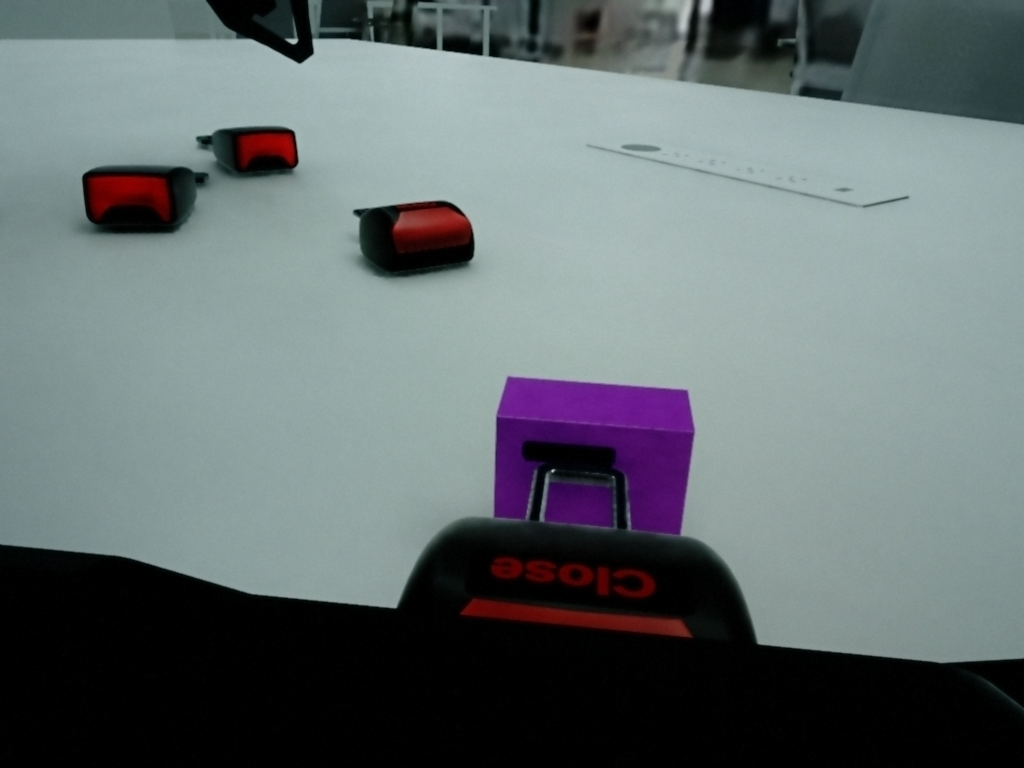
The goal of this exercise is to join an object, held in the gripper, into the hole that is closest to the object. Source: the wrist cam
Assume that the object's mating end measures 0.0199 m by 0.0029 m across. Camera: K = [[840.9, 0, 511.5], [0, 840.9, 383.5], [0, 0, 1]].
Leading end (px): (581, 469)
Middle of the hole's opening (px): (568, 454)
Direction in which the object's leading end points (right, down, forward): [0.10, -0.35, 0.93]
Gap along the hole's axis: 18.2 mm
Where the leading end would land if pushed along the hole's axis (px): (584, 430)
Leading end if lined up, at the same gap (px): (564, 494)

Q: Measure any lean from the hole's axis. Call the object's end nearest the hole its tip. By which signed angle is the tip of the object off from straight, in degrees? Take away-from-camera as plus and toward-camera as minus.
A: +4.4°

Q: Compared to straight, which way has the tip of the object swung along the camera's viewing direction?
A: Away from the camera

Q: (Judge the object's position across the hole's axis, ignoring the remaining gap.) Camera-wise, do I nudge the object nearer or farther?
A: farther
